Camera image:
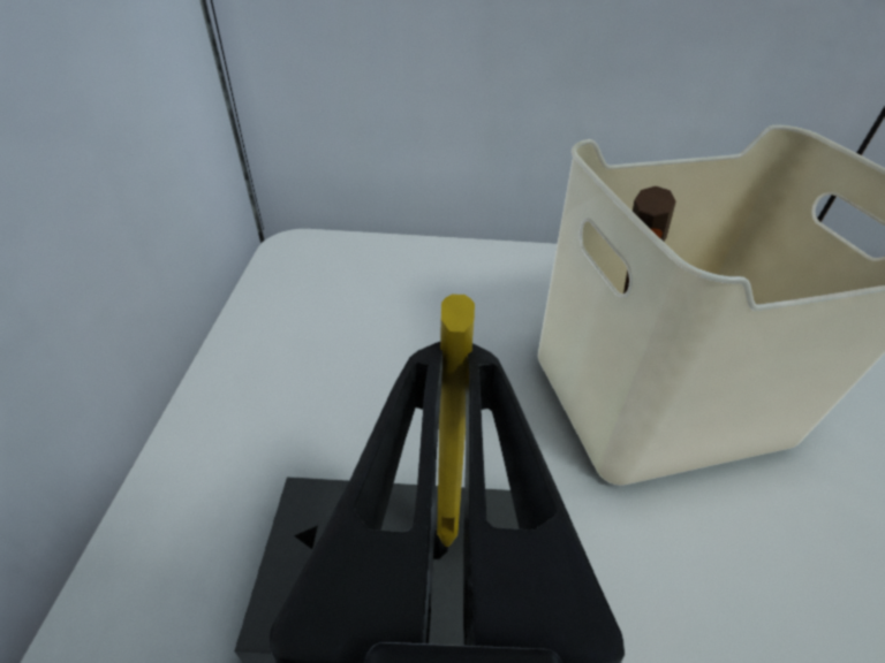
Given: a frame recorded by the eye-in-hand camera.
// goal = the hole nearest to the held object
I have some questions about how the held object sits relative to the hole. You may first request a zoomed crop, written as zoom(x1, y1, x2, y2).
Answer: zoom(390, 470, 510, 590)
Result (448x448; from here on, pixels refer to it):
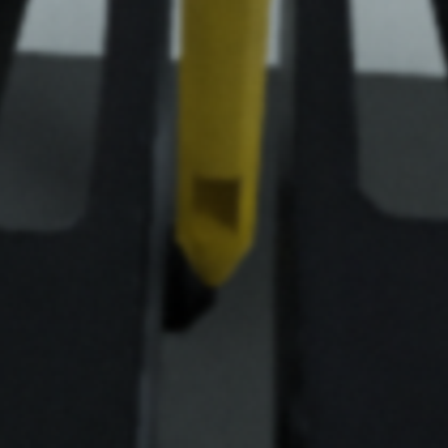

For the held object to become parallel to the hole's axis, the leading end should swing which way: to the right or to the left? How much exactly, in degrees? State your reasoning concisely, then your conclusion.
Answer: Leading end at (213, 273)
30 mm back along its center line: (220, 117)
If it were straight, that would be at (226, 115)
The difference has a component of 6.3 px to the left
At about 11.71 px/mm, that's 6.3 / 11.71 = 0.5 mm
Its back end leans asin(0.5 / 30) = 1° that way, so its leading end points to the right
Answer: Left, 1°

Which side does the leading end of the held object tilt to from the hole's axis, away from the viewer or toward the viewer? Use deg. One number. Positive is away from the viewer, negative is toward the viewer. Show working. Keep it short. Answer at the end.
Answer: If it were straight, the held object would be seen about 25° from end-on
It's seen about 24° from end-on
Its back end leans 25 - 24 = 1° toward the viewer, so its leading end points away from the viewer
Answer: 1
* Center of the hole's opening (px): (164, 277)
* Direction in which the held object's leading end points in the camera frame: [-0.01, 0.73, 0.69]
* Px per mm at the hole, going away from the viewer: 10.1
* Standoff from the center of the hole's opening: 1.9 mm
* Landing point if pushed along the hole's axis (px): (212, 282)
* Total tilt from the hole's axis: 1°
